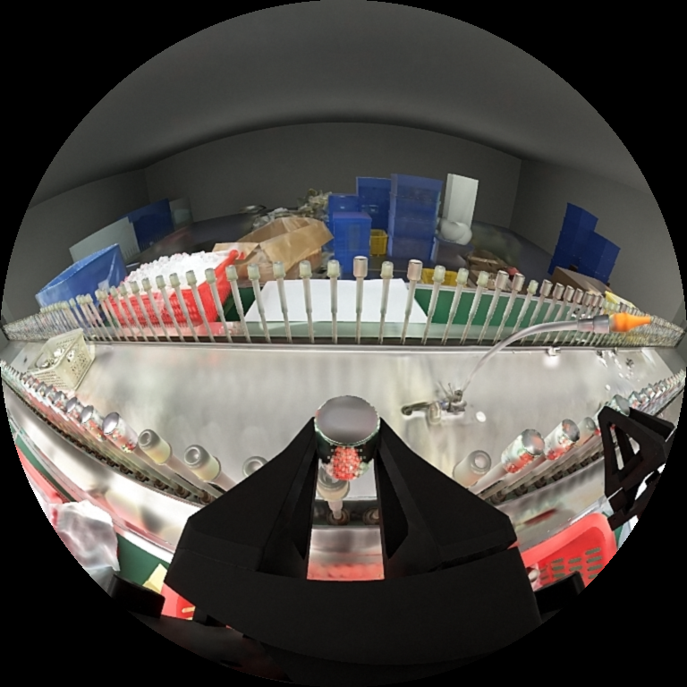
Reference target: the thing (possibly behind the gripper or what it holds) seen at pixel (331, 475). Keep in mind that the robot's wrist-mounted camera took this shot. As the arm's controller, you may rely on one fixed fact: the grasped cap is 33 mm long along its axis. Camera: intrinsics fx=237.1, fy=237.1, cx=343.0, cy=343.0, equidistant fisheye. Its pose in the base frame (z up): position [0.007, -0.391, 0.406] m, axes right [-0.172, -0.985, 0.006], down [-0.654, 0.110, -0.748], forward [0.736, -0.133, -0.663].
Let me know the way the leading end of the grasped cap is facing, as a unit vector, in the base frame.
[-0.12, 0.02, -0.99]

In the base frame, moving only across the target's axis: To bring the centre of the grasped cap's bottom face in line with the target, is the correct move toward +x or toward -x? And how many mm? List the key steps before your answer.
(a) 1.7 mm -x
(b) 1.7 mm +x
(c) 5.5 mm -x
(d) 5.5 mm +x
Move to the right ≈ -8.5 mm, along [-0.12, -0.99, 0.00]
Move away from the viewer ≈ 0.7 mm, along [0.99, -0.12, 0.00]
x: -8.5 × -0.12 + 0.7 × 0.99 = 1.7 mm
Answer: b

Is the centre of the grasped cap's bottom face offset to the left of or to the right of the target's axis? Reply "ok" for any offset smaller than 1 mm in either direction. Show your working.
Leading end at (346, 456), target at (331, 475)
Gap along the axis ≈ 34.9 mm
Pushed straight on, it lands at (345, 476)
Its miss has a component of 13.9 px to the right
Scale that way ≈ 1.64 px/mm
Offset = 13.9 / 1.64 = 8.5 mm
Answer: Right

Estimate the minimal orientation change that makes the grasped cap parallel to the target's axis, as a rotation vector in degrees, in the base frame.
[-1, -7, 0]

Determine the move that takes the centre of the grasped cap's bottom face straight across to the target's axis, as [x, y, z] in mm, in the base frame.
[1.7, 8.4, 0.0]

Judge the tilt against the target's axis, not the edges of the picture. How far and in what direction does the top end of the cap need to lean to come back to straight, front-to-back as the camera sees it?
7° toward the camera

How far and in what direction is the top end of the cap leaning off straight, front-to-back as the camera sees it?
7° away from the camera
